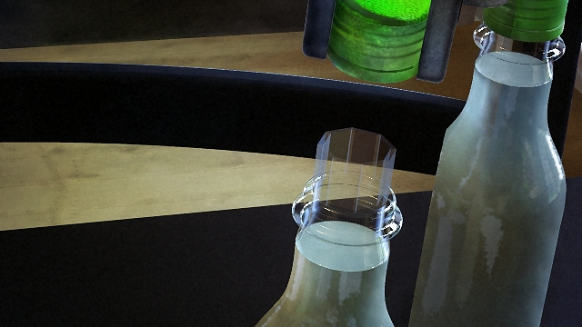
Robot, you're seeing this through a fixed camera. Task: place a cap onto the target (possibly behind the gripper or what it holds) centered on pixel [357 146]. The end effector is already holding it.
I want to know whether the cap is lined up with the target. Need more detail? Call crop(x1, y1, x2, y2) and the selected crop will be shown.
crop(250, 0, 510, 260)
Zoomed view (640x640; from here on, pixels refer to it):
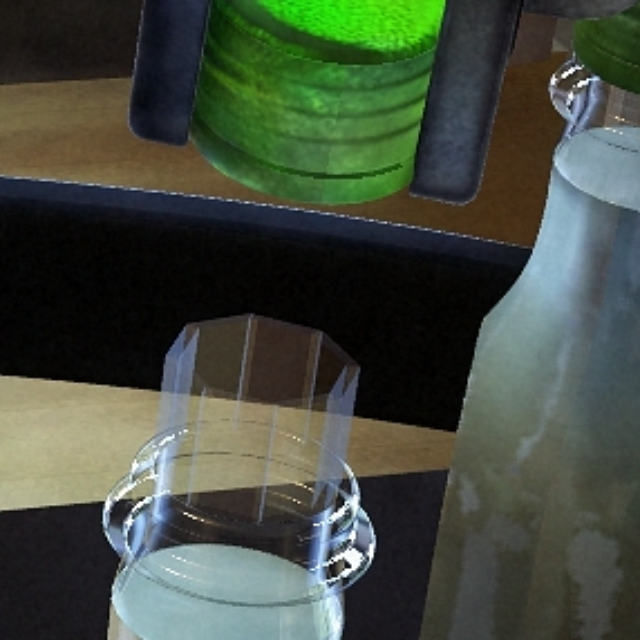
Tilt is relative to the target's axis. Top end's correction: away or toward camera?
away
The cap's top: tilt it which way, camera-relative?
Away from the camera.
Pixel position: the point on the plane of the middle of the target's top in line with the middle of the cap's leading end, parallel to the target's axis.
(275, 353)
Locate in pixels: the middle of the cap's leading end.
(307, 133)
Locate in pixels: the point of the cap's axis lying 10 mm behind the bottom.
(321, 52)
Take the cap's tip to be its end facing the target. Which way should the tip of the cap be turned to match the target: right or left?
Right
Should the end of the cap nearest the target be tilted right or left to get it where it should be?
right
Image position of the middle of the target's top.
(263, 360)
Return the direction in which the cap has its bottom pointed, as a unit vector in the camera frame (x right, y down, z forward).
[-0.13, 0.79, 0.60]
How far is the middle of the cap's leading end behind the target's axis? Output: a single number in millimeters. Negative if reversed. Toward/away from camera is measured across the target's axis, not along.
1.9
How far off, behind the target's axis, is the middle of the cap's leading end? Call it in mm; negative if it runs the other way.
1.9
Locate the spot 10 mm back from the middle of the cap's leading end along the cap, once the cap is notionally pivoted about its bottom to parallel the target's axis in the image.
(319, 45)
